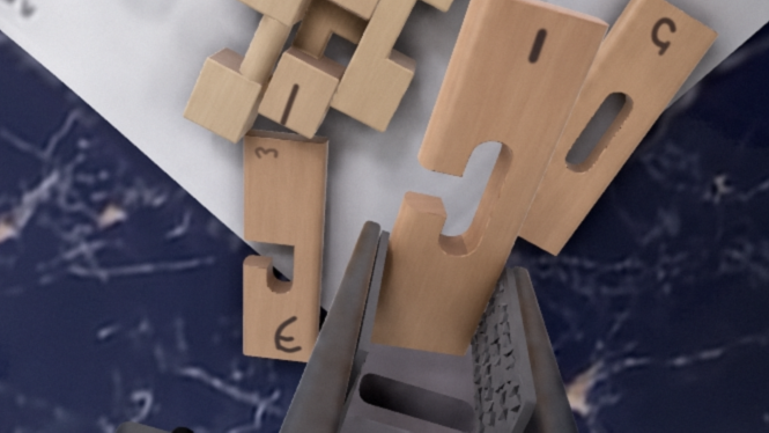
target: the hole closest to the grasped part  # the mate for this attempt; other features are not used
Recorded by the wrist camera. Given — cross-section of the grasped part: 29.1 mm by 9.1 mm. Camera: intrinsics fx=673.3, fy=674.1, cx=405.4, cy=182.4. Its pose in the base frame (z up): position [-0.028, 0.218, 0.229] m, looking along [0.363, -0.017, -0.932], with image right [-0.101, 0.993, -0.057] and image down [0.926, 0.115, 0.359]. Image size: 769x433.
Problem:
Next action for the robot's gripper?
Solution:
Swing the grasped part's back end 4.2° farther from the camera, pivoting on its leading end. Turn it 12.4° clockwise, as seen from its back end. Move the grasped part 0.0070 m right and 0.0018 m closer to the camera. Then guide it straight in.

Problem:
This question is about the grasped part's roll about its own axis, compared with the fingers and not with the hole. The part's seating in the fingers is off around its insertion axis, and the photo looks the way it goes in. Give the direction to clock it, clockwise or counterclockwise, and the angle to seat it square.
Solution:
clockwise, 12.1°

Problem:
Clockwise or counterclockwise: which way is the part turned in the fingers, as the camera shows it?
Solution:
counterclockwise

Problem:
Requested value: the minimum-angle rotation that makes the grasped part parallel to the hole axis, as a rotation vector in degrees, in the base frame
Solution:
[-1, -4, 0]

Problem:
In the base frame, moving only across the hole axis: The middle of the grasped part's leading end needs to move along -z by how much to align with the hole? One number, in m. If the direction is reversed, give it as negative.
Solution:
-0.0031

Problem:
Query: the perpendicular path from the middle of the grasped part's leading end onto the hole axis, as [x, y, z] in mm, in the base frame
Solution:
[1.3, 6.5, 3.1]

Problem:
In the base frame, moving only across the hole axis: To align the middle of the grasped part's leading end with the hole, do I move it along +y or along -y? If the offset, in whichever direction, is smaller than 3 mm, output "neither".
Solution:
+y

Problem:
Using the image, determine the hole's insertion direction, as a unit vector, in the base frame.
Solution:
[0.98, -0.20, 0.00]

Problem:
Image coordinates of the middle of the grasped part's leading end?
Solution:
[413, 338]

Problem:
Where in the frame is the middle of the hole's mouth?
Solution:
[417, 402]

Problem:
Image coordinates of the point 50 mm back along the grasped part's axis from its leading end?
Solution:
[477, 174]

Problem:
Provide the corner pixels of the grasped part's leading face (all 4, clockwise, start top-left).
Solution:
[358, 319], [461, 335], [468, 358], [361, 342]

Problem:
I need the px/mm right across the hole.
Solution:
3.8

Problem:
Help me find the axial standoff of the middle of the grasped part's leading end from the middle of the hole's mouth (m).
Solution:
0.0165 m

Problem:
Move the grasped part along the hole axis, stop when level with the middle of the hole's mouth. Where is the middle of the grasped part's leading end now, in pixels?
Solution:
[395, 387]
